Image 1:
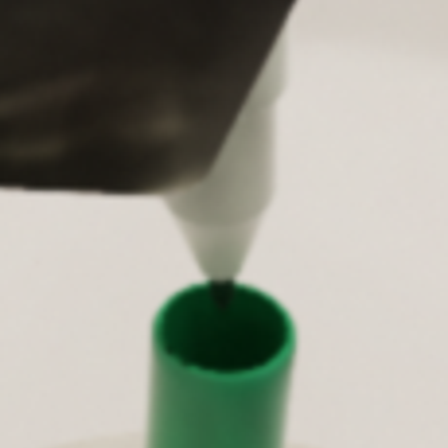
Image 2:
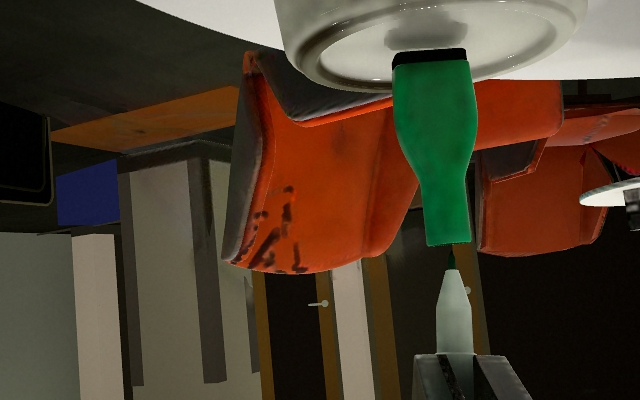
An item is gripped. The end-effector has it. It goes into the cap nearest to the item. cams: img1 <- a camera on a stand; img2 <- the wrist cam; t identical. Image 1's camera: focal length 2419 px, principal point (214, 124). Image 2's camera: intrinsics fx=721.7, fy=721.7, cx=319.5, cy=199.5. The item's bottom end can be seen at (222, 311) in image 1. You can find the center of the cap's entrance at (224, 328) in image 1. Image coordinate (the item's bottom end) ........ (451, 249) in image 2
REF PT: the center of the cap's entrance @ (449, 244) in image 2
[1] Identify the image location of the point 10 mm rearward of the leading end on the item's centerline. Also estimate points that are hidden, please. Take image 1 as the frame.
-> (219, 220)
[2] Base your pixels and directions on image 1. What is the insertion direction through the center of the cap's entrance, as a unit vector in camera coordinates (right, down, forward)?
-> [-0.06, 0.78, 0.63]
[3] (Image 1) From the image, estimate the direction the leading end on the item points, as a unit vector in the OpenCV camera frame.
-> [0.03, 0.69, 0.72]
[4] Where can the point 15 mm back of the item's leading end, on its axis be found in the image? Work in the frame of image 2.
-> (453, 312)
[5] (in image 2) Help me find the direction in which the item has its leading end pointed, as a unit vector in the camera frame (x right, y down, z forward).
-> [0.01, -0.97, 0.24]
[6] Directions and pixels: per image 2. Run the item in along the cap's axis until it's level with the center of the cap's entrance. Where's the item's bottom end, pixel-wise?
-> (450, 243)
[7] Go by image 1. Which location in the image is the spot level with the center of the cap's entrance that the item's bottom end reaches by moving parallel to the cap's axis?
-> (221, 325)
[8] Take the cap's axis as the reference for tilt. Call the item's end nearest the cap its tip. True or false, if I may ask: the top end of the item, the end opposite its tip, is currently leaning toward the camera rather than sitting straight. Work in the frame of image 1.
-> True
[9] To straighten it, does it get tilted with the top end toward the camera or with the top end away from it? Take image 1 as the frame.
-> Top away
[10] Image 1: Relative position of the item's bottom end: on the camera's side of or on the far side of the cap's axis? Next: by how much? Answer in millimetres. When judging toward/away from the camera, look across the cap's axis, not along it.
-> 0.2 mm to the far side
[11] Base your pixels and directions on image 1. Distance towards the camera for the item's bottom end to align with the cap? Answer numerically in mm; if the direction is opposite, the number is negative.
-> 0.2
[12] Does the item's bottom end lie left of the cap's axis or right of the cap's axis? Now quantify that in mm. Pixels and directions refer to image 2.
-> 0.3 mm right
